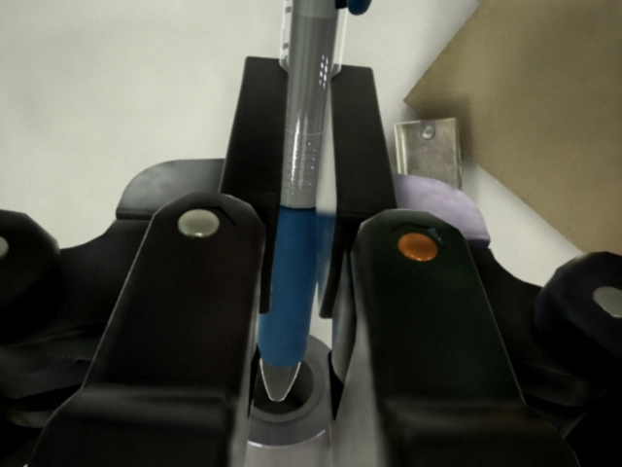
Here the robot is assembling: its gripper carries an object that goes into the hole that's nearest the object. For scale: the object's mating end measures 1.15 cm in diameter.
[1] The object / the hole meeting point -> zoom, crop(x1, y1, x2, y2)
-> crop(160, 237, 390, 467)
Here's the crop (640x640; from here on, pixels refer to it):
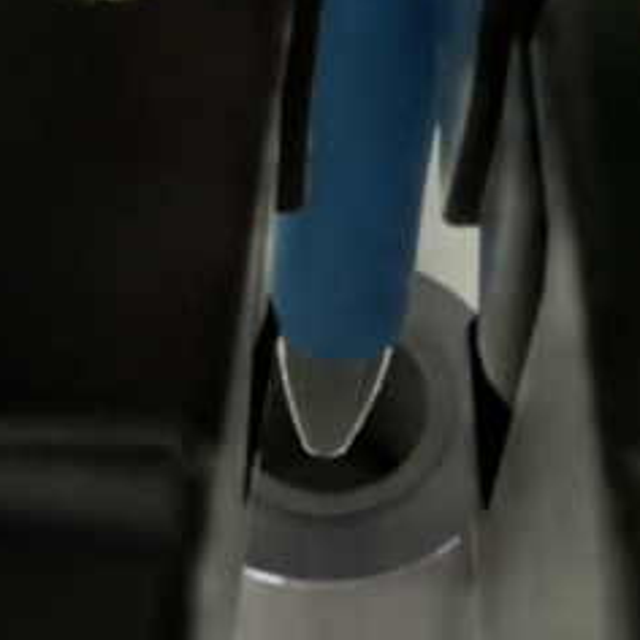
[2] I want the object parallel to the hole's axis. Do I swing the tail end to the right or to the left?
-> Left
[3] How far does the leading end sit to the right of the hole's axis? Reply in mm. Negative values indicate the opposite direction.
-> -0.4
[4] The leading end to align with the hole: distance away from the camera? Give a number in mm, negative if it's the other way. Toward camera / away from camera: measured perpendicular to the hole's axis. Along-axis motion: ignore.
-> 4.0
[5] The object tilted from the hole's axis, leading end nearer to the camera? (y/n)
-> Yes
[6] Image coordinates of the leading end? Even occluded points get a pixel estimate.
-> [325, 439]
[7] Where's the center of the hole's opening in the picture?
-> [329, 401]
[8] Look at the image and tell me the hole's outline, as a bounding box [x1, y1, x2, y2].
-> [229, 319, 429, 492]
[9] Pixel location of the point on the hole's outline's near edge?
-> [329, 493]
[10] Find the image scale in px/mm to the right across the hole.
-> 11.5
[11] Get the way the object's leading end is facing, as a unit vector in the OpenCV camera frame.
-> [-0.11, 0.83, 0.55]
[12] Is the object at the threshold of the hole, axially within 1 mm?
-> Yes
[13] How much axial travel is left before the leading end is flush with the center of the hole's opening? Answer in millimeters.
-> 0.4 mm
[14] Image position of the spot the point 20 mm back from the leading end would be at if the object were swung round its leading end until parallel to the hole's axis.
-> [325, 295]
